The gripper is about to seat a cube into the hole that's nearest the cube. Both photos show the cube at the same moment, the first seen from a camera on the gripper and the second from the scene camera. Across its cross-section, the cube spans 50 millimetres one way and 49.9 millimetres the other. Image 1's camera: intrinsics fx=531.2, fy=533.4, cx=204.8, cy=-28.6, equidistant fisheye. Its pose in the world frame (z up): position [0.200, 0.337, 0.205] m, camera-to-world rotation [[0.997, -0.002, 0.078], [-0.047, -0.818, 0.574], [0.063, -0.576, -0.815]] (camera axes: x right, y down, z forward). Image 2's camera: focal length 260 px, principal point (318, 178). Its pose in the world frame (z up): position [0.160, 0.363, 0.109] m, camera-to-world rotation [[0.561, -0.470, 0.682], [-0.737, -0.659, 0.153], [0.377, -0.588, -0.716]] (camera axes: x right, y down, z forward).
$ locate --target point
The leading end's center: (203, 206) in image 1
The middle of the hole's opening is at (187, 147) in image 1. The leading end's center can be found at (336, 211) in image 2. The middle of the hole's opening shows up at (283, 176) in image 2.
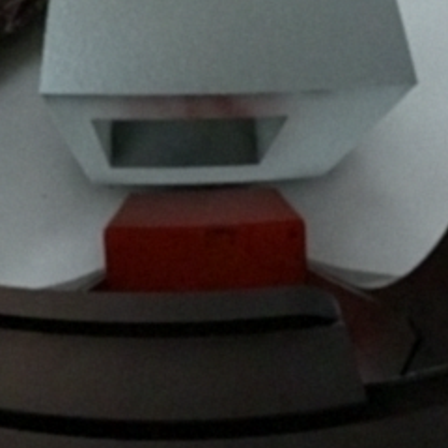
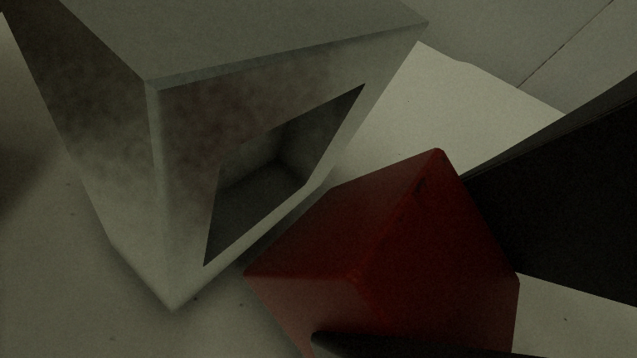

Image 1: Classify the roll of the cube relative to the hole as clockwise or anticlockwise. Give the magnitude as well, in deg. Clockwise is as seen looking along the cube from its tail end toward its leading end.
4° anticlockwise
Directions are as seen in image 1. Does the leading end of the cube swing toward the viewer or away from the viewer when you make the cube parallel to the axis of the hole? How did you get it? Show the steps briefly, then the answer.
If it were straight, the cube would be seen about 80° from end-on
It's seen about 102° from end-on
Its tail end leans 102 - 80 = 22° away from the viewer, so its leading end points toward the viewer
=> Away
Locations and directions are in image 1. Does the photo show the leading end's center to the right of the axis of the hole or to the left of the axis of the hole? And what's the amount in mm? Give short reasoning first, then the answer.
Leading end at (203, 206), hole at (187, 147)
Gap along the axis ≈ 18.0 mm
Pushed straight in, it lands at (200, 147)
Its miss has a component of 13.1 px to the right
Scale that way ≈ 3.37 px/mm
Offset = 13.1 / 3.37 = 3.9 mm
=> 3.9 mm right
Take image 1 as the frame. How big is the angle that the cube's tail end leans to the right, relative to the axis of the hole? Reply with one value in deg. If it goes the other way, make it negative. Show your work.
Leading end at (203, 206)
20 mm back along its center line: (206, 270)
If it were straight, that would be at (206, 274)
The difference has a component of 0.2 px to the right
At about 3.54 px/mm, that's 0.2 / 3.54 = 0.1 mm
Its tail end leans asin(0.1 / 20) = 0° that way
=> 0
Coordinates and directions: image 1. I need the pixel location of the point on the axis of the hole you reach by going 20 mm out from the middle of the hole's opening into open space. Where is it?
(189, 212)
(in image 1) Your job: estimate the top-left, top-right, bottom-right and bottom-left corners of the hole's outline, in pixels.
(89, 118), (289, 115), (259, 165), (110, 168)
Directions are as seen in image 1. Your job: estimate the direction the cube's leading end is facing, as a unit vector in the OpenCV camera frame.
[-0.04, -0.97, 0.23]
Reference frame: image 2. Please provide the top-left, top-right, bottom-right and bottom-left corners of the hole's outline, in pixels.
(222, 153), (366, 82), (305, 184), (202, 267)
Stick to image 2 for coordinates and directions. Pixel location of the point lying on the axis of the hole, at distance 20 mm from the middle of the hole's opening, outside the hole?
(334, 223)
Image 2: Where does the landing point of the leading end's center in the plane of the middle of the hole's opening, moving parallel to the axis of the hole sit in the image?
(291, 171)
